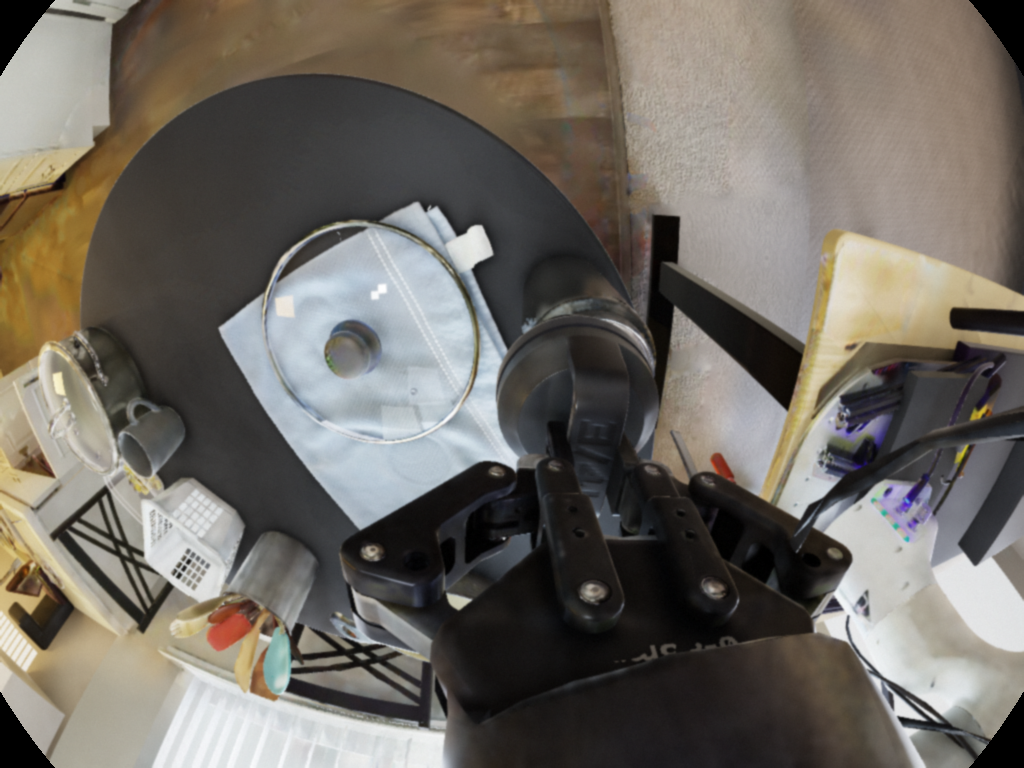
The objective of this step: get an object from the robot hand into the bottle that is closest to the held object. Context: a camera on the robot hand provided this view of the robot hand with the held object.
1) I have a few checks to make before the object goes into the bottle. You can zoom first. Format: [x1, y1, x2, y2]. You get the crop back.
[430, 250, 720, 540]
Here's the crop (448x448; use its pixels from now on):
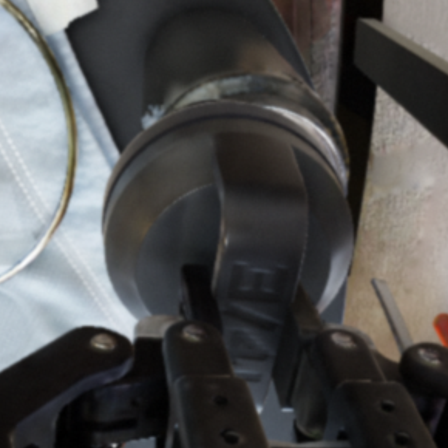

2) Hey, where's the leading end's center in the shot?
(218, 188)

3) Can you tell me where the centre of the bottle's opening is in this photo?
(252, 197)

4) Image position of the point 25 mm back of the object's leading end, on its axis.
(224, 221)

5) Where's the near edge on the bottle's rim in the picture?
(229, 110)

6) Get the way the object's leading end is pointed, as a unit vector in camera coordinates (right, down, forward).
[0.05, -0.45, 0.89]

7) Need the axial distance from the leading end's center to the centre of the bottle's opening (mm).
7.4

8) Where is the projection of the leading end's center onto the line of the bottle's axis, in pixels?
(255, 205)

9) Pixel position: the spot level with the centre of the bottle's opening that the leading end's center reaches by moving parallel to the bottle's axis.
(216, 180)

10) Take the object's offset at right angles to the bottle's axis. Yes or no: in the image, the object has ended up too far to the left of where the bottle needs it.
Yes

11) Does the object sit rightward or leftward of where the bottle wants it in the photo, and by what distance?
Leftward, 11.4 mm

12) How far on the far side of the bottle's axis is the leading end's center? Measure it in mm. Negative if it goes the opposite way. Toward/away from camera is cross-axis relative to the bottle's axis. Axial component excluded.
-10.6

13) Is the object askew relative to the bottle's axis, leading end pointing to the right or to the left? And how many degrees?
0.6° right
